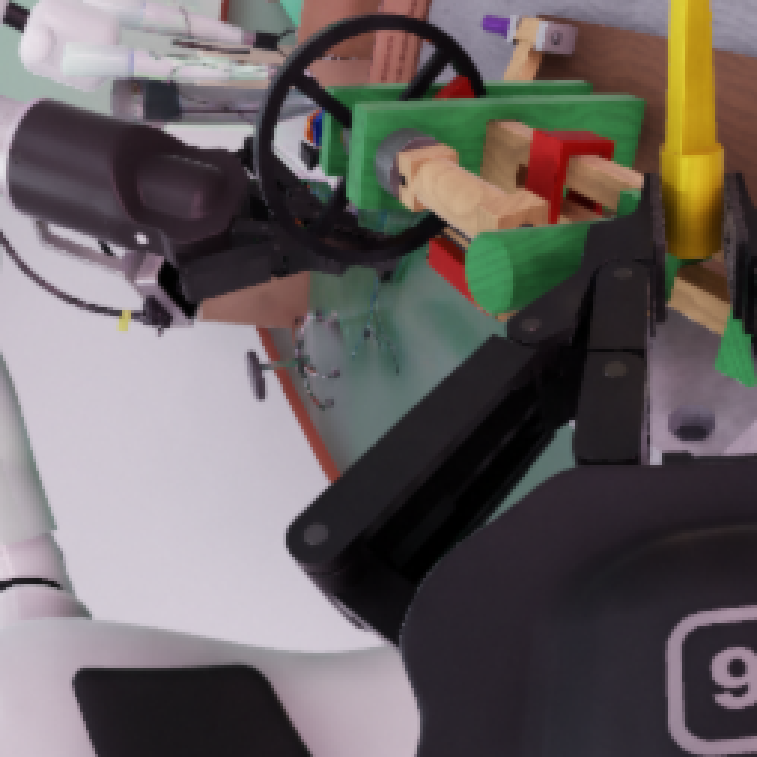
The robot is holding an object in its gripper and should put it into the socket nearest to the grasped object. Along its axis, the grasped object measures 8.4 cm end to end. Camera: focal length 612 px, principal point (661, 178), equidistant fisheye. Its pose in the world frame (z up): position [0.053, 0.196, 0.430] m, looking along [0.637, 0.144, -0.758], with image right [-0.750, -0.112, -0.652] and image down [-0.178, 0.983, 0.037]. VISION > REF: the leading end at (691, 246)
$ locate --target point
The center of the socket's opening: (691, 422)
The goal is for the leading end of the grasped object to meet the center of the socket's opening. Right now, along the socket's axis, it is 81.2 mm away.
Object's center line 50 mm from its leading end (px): (690, 61)
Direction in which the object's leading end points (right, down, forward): [0.02, 0.95, 0.32]
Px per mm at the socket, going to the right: 2.8
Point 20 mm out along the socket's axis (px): (691, 386)
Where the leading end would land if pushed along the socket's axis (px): (691, 429)
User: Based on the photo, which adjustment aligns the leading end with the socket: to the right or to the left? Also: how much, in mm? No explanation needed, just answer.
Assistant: Left, 0.1 mm
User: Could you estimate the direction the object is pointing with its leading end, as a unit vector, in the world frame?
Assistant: [0.02, 0.98, -0.22]
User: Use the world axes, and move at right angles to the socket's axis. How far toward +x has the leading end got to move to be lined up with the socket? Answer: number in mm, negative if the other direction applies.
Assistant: 2.1
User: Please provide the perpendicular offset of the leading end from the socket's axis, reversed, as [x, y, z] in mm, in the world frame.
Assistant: [2.1, -1.2, -2.3]
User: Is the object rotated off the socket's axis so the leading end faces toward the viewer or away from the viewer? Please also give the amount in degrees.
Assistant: Toward, 11°
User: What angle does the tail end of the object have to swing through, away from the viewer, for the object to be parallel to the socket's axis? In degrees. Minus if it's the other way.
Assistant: -11
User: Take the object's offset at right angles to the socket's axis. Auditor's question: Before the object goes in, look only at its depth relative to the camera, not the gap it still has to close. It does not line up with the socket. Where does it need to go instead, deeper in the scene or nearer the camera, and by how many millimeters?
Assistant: Deeper in the scene, 3.3 mm
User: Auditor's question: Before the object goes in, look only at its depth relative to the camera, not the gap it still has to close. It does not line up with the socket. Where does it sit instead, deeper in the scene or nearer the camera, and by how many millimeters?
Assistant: Nearer the camera, 3.3 mm
